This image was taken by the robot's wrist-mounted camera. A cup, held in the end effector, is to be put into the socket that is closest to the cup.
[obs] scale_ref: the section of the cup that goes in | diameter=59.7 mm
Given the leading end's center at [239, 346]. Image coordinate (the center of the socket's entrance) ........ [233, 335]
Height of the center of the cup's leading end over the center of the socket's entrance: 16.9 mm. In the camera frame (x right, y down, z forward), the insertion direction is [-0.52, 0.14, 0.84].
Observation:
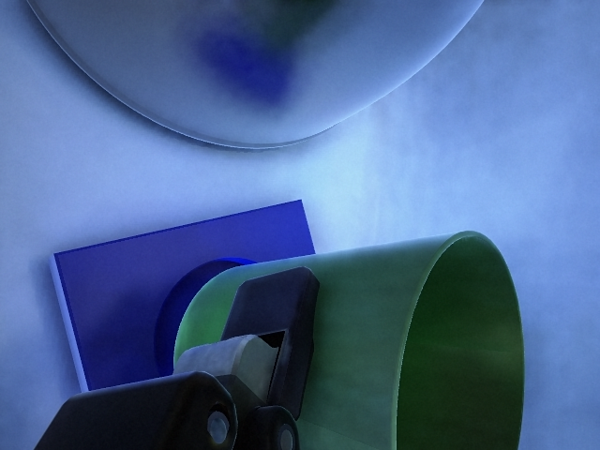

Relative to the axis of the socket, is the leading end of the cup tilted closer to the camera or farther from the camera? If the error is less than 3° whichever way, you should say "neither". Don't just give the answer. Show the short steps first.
Leading end at [239, 346]
50 mm back along its center line: [358, 369]
If it were straight, that would be at [317, 359]
The difference has a component of 47.4 px farther from the camera
At about 2.97 px/mm, that's 47.4 / 2.97 = 16.0 mm
Its rear end leans asin(16.0 / 50) = 19° that way, so its leading end points closer to the camera
So: Closer

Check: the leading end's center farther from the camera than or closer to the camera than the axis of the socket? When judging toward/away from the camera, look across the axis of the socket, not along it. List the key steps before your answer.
Leading end at [239, 346], socket at [233, 335]
Gap along the axis ≈ 16.9 mm
Pushed straight in, it lands at [221, 343]
Its miss has a component of 10.8 px closer to the camera
Scale that way ≈ 2.41 px/mm
Offset = 10.8 / 2.41 = 4.5 mm
So: Closer

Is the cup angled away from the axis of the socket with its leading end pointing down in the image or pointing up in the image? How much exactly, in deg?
Up, 2°

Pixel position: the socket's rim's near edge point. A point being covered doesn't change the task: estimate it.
[155, 324]

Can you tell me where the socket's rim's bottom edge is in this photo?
[219, 419]

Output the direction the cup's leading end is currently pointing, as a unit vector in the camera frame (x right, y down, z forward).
[-0.75, 0.03, 0.66]

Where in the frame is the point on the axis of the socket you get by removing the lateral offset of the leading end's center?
[252, 338]

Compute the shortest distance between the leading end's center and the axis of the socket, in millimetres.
5.6 mm

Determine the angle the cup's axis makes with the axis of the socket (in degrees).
19°
